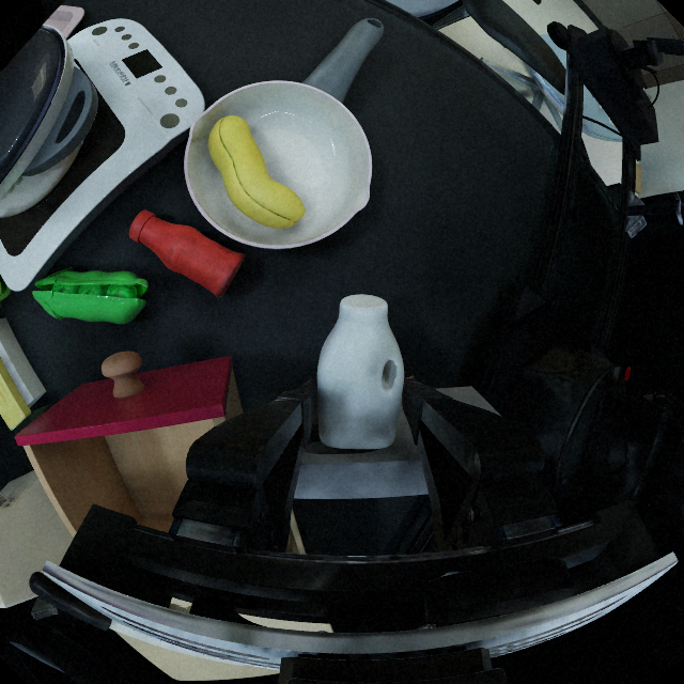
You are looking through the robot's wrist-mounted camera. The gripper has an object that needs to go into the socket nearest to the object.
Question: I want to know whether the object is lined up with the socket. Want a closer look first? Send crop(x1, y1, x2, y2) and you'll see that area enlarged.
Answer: crop(260, 220, 550, 510)
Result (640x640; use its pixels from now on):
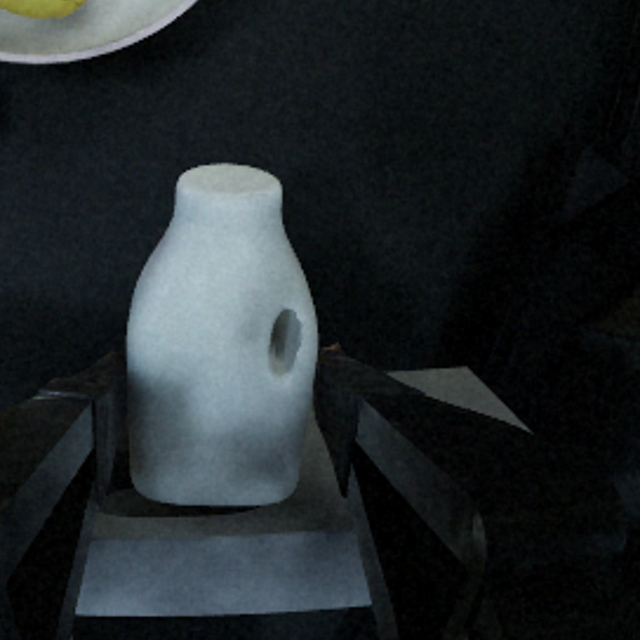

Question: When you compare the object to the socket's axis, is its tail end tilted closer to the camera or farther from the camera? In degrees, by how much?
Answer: closer, 15°

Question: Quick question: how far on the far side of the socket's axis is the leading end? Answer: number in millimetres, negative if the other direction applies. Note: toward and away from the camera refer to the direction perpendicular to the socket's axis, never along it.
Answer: -1

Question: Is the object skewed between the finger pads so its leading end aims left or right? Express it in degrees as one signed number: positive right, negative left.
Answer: -2

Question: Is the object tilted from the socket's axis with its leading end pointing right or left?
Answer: left

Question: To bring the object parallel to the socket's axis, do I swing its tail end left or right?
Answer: left

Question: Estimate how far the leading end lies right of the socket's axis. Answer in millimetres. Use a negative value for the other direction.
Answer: 9

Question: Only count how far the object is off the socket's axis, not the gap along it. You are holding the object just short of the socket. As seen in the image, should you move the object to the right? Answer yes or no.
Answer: No
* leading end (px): (214, 463)
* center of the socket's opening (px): (178, 479)
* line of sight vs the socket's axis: 61°
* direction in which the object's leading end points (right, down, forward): [-0.02, 0.89, 0.46]
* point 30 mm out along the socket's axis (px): (172, 364)
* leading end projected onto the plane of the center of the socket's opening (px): (214, 481)
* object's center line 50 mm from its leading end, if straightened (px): (206, 258)
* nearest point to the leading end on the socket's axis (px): (177, 462)
